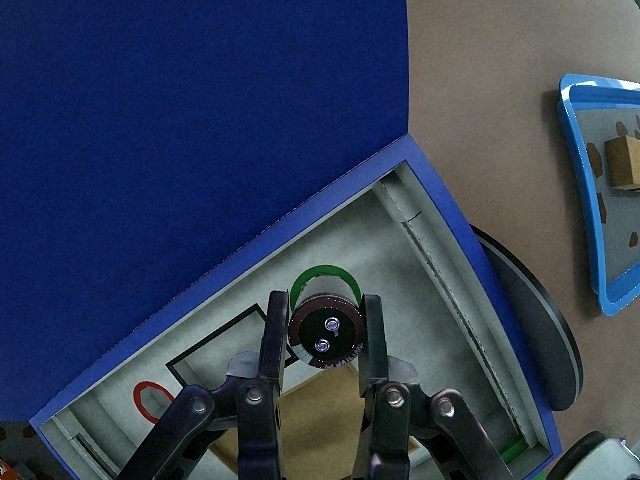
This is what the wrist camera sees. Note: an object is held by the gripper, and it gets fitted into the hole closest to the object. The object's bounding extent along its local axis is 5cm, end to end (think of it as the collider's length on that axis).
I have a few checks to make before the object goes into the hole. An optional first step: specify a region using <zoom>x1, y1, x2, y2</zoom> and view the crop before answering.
<zoom>260, 240, 380, 360</zoom>
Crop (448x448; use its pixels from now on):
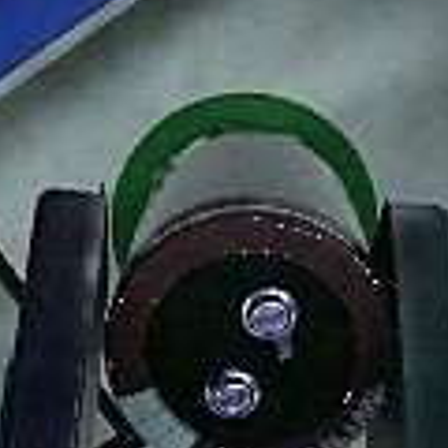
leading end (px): (248, 234)
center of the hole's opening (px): (244, 225)
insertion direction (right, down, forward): [-0.01, -0.03, 1.00]
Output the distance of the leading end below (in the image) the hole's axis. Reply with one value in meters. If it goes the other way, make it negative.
-0.004
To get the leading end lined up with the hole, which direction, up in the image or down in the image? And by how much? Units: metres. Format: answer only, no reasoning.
0.004 m down
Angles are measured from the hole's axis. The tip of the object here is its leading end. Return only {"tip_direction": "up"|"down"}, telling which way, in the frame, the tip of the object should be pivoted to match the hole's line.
{"tip_direction": "down"}
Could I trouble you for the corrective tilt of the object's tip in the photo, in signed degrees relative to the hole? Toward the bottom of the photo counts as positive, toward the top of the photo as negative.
+2°
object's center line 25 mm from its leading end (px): (249, 290)
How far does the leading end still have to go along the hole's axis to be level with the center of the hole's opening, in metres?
Can't tell exactly from nearly end-on: roughly 0.020 to 0.039 m. A look from the side would help.
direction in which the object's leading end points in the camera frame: [0.02, -0.06, 1.00]
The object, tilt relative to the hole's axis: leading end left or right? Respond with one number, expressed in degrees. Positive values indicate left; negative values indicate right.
-1
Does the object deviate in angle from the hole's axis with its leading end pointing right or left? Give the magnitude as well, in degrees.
1 degree right
